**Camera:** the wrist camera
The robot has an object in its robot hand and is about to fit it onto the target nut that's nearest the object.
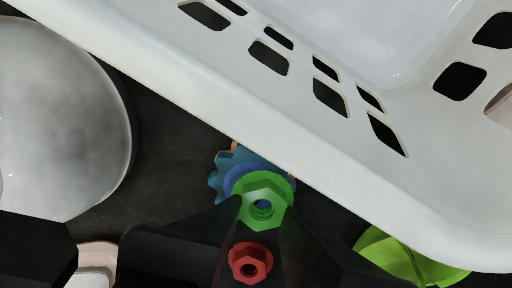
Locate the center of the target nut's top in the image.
(249, 197)
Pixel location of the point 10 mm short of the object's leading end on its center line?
(261, 207)
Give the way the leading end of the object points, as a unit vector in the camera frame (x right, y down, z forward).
[0.02, -0.37, 0.93]
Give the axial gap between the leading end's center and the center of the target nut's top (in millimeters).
6.3 mm
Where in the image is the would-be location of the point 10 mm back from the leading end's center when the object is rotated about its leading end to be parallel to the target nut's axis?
(260, 208)
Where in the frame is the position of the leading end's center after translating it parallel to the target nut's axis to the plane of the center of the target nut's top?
(262, 191)
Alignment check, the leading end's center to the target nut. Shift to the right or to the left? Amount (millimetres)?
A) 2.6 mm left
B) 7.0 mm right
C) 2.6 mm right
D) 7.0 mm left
D
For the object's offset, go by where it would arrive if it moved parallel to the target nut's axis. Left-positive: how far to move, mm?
7.0 mm
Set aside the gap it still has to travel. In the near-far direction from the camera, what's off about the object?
It's too near the camera.
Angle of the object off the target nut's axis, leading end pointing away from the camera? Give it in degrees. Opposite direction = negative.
1
